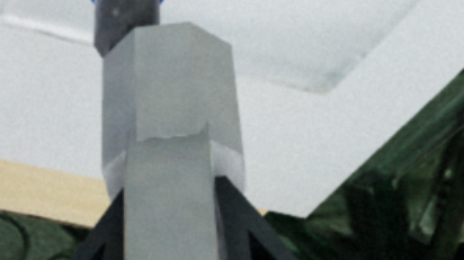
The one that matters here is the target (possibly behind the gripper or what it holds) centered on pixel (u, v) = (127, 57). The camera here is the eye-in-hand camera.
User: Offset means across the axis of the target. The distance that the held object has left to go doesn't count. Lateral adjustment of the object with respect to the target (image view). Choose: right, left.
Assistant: Left
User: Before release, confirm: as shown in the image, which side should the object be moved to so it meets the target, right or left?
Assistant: Left
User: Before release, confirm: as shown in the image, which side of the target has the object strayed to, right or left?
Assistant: Right
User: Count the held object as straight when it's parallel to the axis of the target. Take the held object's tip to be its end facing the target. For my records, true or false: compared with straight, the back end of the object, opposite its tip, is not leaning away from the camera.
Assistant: True
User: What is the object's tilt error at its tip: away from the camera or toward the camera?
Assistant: The tip is off by 5° away from the camera.
